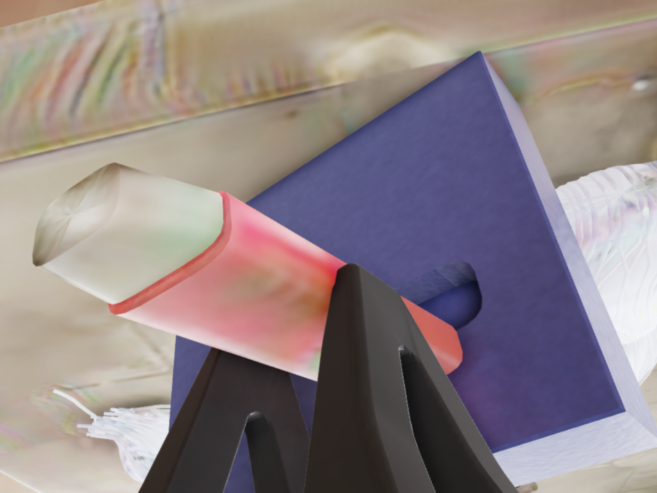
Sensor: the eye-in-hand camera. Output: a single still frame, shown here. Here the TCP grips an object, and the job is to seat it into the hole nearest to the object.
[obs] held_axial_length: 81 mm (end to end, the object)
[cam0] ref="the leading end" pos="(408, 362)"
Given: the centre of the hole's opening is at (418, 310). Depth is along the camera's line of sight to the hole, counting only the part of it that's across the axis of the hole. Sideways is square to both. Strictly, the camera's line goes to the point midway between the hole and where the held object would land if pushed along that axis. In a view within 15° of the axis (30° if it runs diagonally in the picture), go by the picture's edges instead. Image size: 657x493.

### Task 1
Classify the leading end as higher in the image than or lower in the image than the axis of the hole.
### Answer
Lower
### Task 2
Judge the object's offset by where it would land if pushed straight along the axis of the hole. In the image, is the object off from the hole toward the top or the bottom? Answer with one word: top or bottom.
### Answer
bottom
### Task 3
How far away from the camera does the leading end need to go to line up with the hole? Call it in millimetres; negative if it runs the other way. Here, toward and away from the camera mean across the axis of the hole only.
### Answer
8.0
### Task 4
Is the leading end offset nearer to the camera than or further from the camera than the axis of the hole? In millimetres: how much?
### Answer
8.0 mm nearer
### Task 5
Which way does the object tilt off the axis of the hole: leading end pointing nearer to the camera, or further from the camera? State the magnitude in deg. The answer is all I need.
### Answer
5° further
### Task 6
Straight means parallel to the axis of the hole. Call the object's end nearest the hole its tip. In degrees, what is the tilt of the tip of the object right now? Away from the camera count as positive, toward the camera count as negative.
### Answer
+5°
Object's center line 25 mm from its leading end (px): (342, 332)
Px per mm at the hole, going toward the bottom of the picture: 4.3
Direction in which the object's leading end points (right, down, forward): [0.59, 0.36, 0.72]
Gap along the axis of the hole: 3.2 mm
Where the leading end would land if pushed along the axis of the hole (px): (416, 367)
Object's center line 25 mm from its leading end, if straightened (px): (338, 321)
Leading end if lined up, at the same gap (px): (411, 305)
